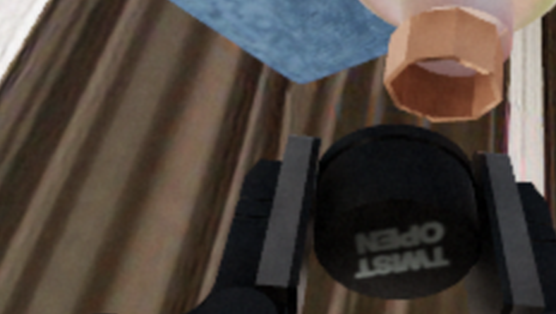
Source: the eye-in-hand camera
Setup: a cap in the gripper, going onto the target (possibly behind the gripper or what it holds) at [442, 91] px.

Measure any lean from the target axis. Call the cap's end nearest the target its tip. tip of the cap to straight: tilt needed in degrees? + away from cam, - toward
-19°
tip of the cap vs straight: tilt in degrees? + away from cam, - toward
+19°
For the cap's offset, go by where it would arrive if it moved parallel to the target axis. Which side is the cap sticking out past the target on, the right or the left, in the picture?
left
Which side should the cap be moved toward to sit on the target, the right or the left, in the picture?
right
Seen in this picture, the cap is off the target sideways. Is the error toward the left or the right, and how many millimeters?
Toward the left, 7.8 mm
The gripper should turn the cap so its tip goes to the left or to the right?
So the tip goes to the right.
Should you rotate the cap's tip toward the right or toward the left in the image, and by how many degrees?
Toward the right, 7°
